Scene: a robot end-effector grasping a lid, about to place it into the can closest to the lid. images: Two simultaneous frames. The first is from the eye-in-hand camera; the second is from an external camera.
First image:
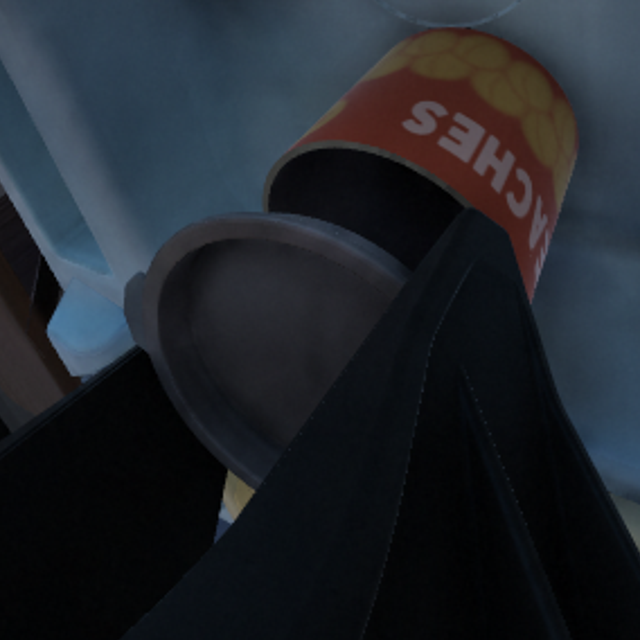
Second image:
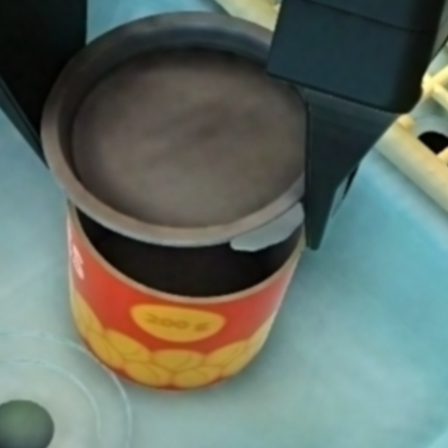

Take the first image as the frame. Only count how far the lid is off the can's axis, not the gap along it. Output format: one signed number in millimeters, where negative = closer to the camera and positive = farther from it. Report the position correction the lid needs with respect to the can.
3.0
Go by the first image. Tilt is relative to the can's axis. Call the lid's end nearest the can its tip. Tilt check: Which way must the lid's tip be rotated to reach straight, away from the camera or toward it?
The tip must be rotated 12° toward the camera.
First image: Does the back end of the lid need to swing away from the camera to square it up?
Yes
